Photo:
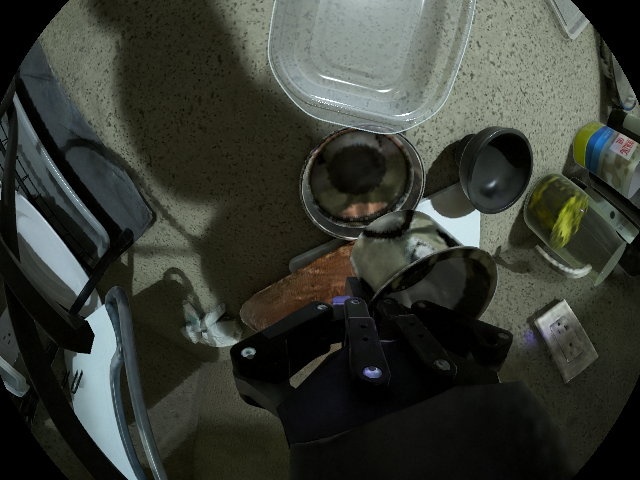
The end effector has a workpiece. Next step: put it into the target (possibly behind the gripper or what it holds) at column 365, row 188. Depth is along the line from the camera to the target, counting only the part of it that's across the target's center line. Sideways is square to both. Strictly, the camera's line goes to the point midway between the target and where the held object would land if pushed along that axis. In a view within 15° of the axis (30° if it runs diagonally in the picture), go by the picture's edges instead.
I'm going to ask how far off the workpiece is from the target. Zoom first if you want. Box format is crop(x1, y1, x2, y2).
crop(200, 20, 550, 370)
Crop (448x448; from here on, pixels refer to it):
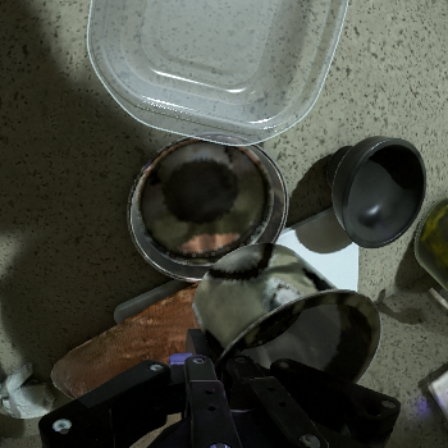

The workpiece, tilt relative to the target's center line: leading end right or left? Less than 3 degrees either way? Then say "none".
Left

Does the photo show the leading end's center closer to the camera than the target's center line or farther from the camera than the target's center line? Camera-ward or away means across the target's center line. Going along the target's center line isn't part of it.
Farther

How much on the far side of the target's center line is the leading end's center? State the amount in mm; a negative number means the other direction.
+35

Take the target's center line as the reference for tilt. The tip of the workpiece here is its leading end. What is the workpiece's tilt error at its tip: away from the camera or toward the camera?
The tip is off by 7° away from the camera.

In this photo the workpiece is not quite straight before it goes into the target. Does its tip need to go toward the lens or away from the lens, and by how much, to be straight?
Toward the lens, 7°
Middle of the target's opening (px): (211, 215)
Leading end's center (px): (253, 300)
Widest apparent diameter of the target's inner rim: 157 px
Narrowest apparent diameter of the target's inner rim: 140 px
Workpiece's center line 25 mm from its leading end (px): (266, 321)
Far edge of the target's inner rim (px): (238, 271)
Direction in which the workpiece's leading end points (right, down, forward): [-0.07, -0.48, 0.88]
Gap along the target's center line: 69 mm
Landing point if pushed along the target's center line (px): (228, 247)
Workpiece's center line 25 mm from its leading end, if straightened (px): (264, 326)
